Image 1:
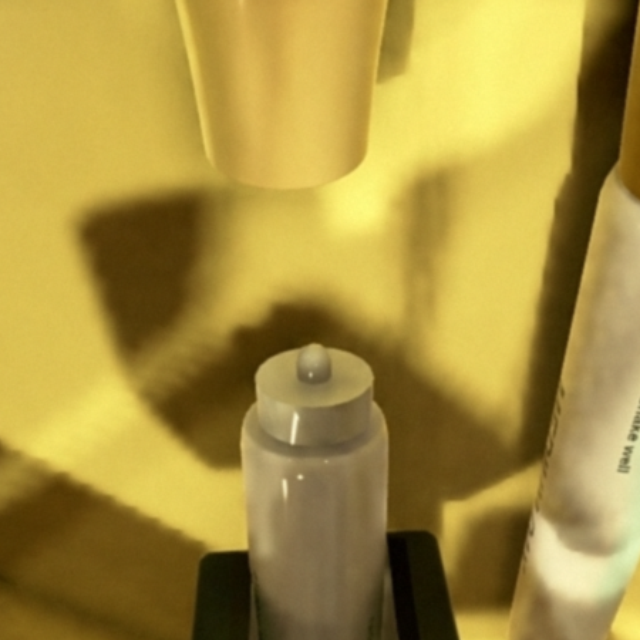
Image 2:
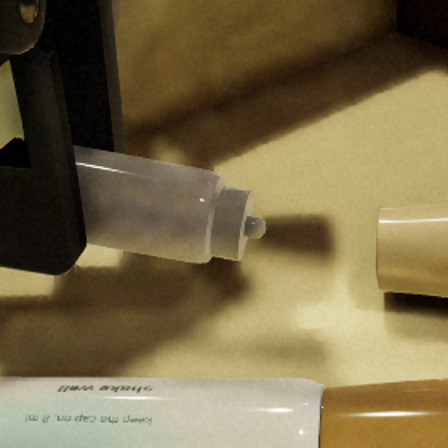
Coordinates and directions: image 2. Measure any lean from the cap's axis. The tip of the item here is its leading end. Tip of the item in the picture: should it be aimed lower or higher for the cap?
higher

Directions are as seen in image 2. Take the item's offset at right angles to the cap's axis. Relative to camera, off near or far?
Near

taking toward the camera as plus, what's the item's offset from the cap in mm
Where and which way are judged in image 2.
+4.8 mm

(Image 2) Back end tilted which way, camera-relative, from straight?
Toward the camera.

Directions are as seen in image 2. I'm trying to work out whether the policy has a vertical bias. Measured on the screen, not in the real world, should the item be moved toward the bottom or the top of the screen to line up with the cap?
Bottom
